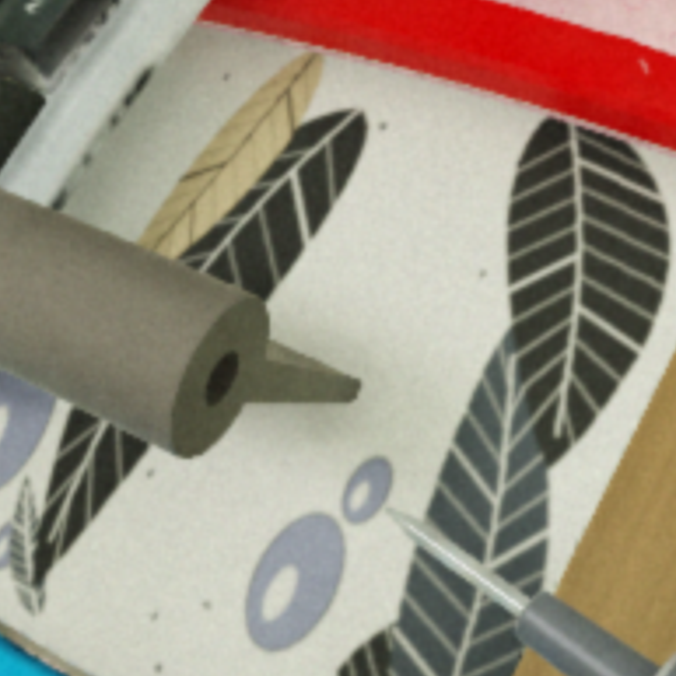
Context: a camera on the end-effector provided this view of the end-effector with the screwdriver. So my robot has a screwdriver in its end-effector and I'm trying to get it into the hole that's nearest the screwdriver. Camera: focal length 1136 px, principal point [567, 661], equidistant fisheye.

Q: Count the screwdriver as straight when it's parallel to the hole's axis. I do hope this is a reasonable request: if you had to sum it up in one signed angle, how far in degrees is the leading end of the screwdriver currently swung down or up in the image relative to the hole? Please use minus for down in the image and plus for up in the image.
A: +9°

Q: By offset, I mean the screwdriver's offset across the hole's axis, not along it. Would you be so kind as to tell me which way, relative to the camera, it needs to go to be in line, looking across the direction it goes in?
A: Away from the camera

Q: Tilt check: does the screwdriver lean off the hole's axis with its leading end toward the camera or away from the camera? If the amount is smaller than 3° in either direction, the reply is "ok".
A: away
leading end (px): [386, 508]
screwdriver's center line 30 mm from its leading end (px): [600, 663]
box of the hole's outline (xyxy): [204, 351, 238, 406]
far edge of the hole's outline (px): [232, 384]
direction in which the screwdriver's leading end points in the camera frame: [-0.80, -0.58, 0.13]
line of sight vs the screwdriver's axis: 70°
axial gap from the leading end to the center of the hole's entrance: 30.2 mm
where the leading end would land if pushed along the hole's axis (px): [170, 403]
